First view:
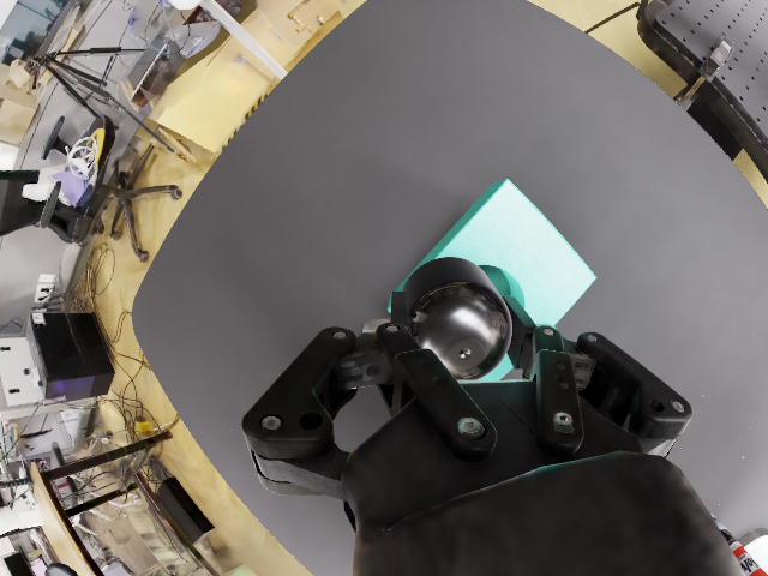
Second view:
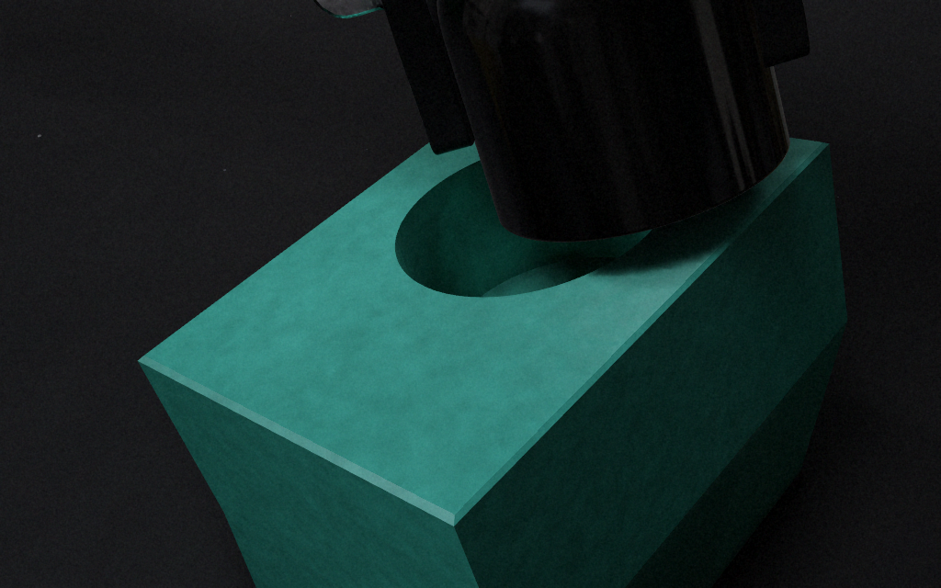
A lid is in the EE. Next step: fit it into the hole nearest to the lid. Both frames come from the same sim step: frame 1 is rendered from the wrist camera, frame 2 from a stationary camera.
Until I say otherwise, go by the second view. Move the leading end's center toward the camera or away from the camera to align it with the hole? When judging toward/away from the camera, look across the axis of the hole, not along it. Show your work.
The second view: leading end at [639, 174], hole at [529, 210]
The first view: leading end at [447, 301], hole at [482, 310]
Let g be the gap along the axis, d the offset away from the second view's camera, and s the offset to the right in the second view
s ≈ 21.1 mm
In the second view it looks 0.6 mm out along the axis: 0.86 g + 0.5 d - 0.03 s = 0.6
In the first view it looks -12.7 mm across the axis (right is positive): -0.58 d - 0.81 s = -12.7
Solving: g = 5.8 mm, d = -7.6 mm
So: Away

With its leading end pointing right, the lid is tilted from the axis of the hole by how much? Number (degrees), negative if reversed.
2

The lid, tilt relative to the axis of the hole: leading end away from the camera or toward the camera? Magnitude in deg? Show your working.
If it were straight, the lid would be seen about 60° from end-on
It's seen about 70° from end-on
Its tail end leans 70 - 60 = 10° away from the camera, so its leading end points toward the camera
So: Toward, 10 deg

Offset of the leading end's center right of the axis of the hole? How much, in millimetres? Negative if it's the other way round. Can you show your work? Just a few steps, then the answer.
Leading end at [639, 174], hole at [529, 210]
Gap along the axis ≈ 5.9 mm
Pushed straight in, it lands at [645, 202]
Its miss has a component of 114.6 px right
Scale that way ≈ 5.42 px/mm
Offset = 114.6 / 5.42 = 21.1 mm
So: 21.1
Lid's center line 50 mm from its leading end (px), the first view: [463, 350]
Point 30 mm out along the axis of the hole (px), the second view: [488, 68]
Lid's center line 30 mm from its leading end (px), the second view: [596, 12]
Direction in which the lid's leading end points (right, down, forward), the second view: [0.30, 0.87, 0.39]
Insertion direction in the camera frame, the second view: [0.27, 0.79, 0.55]
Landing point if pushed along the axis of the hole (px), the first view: [446, 299]

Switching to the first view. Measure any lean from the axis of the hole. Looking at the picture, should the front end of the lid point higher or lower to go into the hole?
lower

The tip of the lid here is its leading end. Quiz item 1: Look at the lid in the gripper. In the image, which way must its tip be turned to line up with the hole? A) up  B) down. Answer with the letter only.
B
